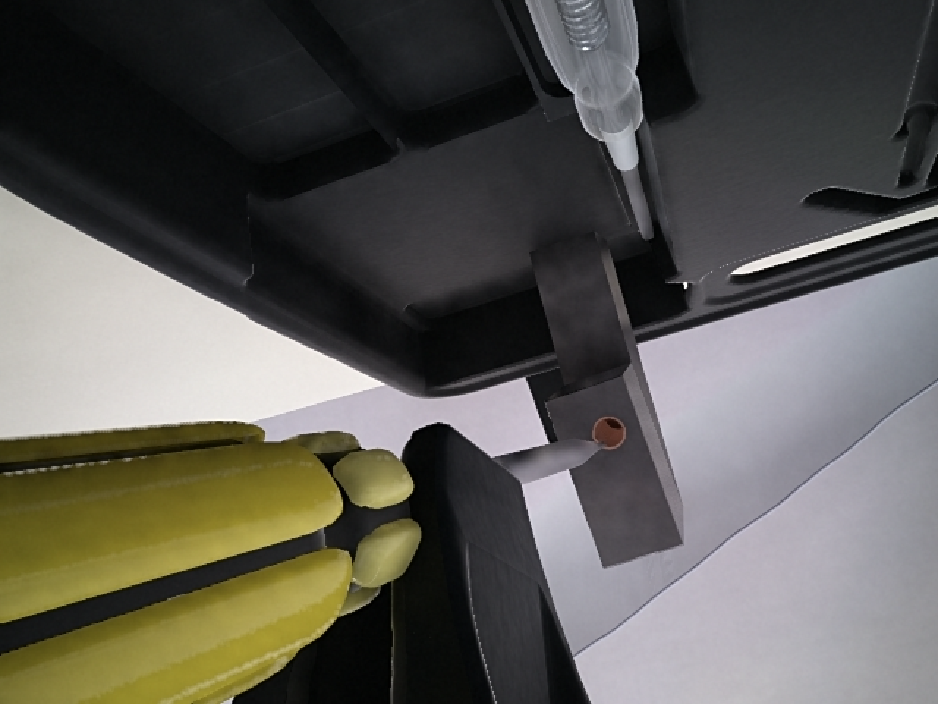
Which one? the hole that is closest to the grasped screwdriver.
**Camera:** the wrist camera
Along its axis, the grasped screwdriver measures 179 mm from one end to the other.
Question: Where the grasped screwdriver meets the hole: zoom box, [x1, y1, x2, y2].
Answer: [500, 390, 650, 540]
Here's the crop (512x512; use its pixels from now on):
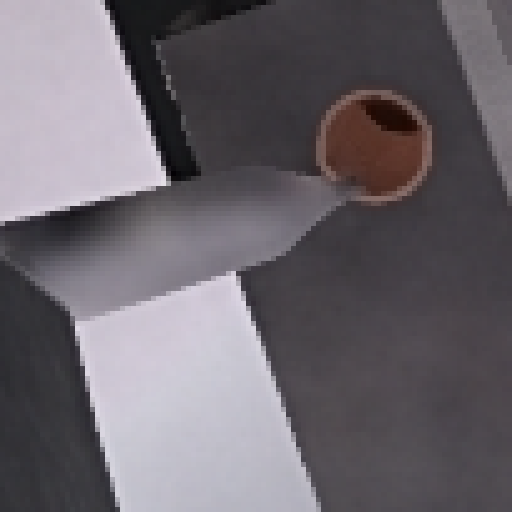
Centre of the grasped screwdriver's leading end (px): (320, 195)
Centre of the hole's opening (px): (374, 146)
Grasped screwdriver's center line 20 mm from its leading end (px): (211, 226)
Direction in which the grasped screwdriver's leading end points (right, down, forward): [0.39, 0.01, 0.92]
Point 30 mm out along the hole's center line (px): (329, 234)
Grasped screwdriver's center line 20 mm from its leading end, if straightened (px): (285, 257)
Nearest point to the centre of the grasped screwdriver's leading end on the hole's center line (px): (366, 162)
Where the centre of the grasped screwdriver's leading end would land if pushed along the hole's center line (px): (329, 178)
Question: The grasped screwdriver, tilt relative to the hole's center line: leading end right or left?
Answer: Right
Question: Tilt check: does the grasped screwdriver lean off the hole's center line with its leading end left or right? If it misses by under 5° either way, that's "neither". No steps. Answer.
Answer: Right
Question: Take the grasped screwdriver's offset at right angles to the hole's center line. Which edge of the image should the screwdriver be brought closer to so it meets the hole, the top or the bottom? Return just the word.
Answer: top
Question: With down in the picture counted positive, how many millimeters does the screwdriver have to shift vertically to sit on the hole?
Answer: -1.9 mm
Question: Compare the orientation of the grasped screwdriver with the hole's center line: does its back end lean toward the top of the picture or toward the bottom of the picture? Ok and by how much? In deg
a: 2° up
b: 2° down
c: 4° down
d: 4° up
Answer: d
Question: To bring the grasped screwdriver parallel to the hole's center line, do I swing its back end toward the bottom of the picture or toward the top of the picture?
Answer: Down
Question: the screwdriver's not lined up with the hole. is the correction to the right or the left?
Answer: to the right
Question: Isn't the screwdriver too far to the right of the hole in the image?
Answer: No
